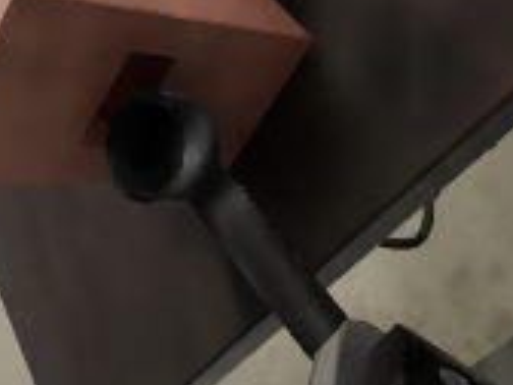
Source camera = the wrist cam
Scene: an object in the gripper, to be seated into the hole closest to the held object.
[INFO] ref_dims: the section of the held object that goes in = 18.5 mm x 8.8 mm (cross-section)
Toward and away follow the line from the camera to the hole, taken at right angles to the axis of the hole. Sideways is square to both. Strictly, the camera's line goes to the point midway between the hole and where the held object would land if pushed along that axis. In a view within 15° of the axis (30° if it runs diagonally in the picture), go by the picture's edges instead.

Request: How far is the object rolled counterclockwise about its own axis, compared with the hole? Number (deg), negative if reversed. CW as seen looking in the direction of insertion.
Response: -2.9
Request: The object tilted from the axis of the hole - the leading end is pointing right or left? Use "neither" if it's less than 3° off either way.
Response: neither
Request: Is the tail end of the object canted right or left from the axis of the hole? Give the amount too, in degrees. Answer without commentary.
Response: 0.7° right
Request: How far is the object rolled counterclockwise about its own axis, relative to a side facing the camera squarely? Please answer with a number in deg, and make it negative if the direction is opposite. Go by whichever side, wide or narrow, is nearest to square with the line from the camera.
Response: 30.1
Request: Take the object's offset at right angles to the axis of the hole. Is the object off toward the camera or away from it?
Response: away
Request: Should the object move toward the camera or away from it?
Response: toward
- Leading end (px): (133, 112)
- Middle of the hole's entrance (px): (127, 101)
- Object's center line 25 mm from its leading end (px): (213, 211)
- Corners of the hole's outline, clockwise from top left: (131, 51), (177, 57), (123, 147), (77, 145)
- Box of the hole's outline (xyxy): [77, 51, 177, 147]
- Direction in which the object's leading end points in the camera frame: [-0.55, -0.63, 0.56]
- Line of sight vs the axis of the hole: 52.8°
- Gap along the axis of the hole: 1.3 mm
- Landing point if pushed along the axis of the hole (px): (129, 107)
